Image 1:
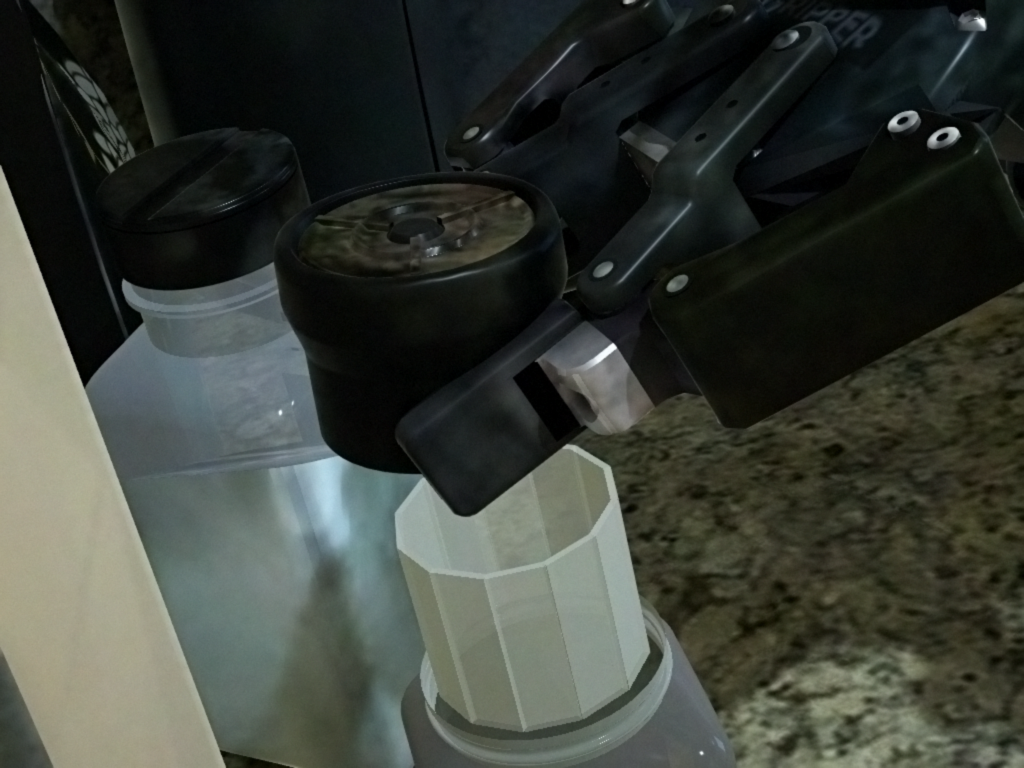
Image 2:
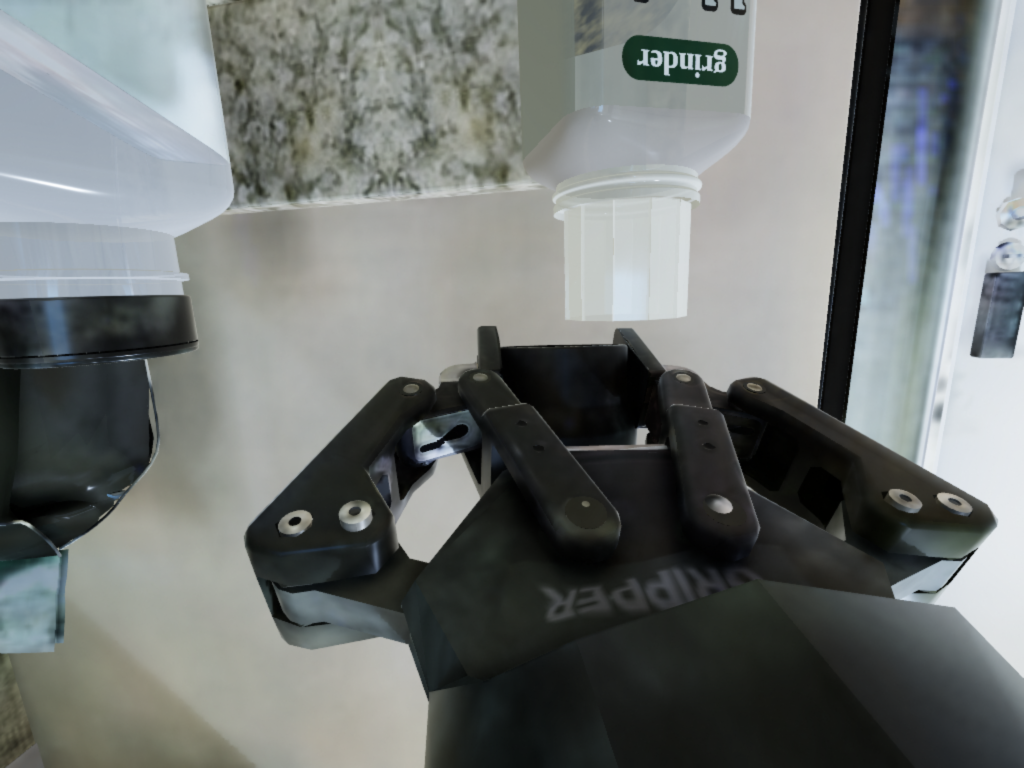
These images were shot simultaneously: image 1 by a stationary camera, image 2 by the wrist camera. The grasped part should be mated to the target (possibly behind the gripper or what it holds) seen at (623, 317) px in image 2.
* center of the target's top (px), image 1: [504, 506]
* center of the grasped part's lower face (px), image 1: [444, 411]
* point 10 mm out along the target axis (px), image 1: [493, 460]
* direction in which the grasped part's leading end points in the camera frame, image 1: [0.11, 0.88, 0.47]
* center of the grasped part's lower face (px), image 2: [558, 345]
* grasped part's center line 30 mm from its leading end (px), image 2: [560, 428]
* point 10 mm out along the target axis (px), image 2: [622, 345]
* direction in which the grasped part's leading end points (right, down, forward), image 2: [-0.03, -0.99, -0.10]
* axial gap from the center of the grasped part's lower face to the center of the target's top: 9.1 mm
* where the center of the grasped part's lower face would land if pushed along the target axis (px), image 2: [558, 319]
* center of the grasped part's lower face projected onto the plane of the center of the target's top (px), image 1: [454, 451]
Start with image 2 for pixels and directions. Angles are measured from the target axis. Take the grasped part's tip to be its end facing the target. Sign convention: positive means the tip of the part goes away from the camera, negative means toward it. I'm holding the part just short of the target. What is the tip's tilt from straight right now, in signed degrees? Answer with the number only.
6
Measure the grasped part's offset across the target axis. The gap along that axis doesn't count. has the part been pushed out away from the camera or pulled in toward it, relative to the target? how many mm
pulled in toward the camera, 5.0 mm
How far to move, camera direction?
5.0 mm away from the camera.
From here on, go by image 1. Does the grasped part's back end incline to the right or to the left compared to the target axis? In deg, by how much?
right, 5°
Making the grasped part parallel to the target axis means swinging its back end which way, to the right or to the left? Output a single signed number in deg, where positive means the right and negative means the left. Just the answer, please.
-5
